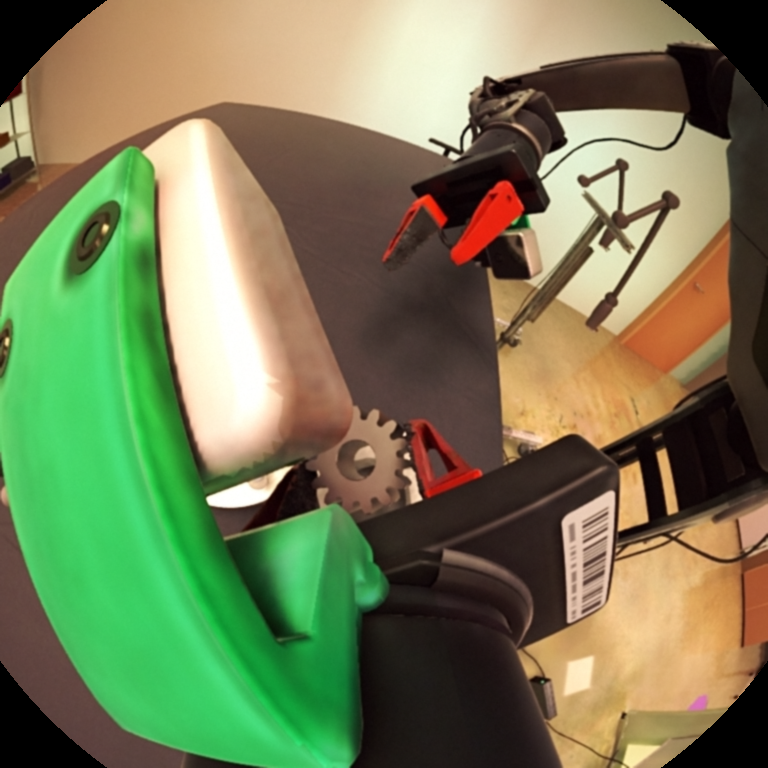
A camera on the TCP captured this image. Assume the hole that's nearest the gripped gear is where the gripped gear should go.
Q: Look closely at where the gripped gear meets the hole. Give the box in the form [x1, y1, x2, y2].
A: [260, 340, 500, 580]
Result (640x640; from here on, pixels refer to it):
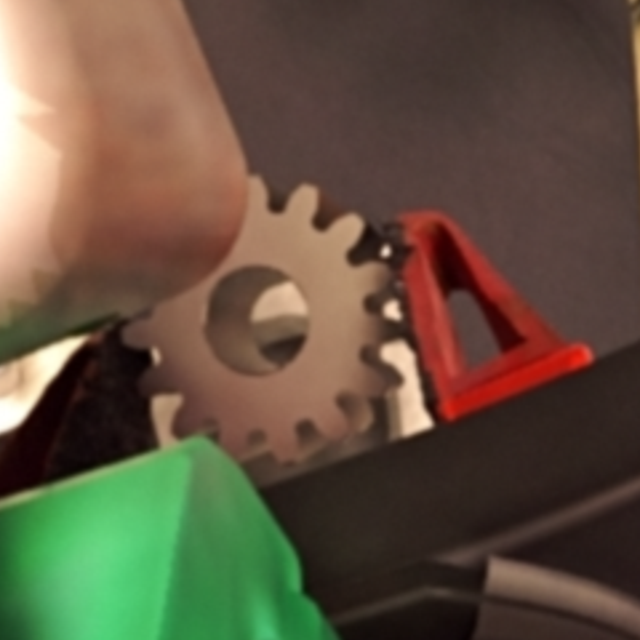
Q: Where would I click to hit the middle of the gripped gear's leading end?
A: [294, 325]
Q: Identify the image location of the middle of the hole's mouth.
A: [289, 424]
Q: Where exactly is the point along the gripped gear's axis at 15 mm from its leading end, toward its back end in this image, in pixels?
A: [272, 322]
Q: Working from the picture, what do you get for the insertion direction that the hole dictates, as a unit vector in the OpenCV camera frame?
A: [0.20, 0.36, 0.91]
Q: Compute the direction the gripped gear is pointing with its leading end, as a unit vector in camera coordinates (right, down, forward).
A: [0.18, 0.26, 0.95]
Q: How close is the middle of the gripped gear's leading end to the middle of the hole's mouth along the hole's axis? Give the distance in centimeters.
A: Unclear from nearly end-on: roughly 3.2 to 5.2 cm. A side view would help.
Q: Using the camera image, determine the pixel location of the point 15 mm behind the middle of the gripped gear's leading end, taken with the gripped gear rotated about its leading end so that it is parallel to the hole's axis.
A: [270, 311]
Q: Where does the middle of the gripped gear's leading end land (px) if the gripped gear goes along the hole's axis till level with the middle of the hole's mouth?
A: [342, 352]
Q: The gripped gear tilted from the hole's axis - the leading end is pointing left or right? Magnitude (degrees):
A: 1° left
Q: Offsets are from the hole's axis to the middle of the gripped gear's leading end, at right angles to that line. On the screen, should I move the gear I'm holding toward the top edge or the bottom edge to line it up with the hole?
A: bottom
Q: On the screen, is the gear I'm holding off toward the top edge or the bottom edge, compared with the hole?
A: top
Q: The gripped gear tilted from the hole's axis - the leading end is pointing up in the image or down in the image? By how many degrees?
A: 6° up
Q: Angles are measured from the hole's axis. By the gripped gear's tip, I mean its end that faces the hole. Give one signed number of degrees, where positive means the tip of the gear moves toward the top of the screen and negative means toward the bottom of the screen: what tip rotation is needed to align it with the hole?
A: -6
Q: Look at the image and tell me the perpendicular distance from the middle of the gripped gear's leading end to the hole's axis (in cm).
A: 2.0
